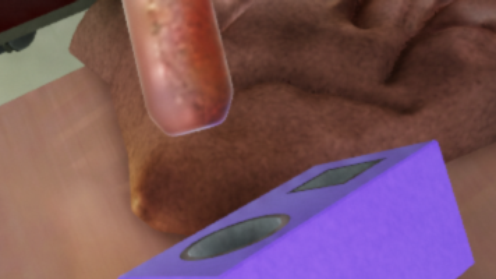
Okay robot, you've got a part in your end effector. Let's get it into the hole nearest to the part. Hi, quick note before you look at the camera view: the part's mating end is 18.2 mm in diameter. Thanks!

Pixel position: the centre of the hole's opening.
(233, 236)
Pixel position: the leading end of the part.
(196, 130)
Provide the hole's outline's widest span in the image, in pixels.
99
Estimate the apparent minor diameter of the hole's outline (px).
22
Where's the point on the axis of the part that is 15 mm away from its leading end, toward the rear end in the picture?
(180, 59)
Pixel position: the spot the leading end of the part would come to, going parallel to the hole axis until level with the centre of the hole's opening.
(236, 236)
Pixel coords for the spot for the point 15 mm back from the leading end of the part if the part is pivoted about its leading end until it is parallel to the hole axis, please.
(170, 61)
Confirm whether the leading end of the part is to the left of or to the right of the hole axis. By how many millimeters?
0.7 mm right
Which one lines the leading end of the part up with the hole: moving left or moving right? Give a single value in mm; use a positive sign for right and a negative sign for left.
-0.7
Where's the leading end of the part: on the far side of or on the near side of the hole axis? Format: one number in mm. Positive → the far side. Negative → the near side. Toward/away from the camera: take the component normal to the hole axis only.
-1.5
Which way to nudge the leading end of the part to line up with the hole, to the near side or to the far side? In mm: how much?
1.5 mm to the far side
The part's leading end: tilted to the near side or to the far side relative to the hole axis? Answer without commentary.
near side
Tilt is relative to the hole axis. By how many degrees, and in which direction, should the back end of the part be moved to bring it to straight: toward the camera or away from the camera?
5°, toward the camera
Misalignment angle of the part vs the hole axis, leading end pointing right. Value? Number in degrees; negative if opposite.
-8
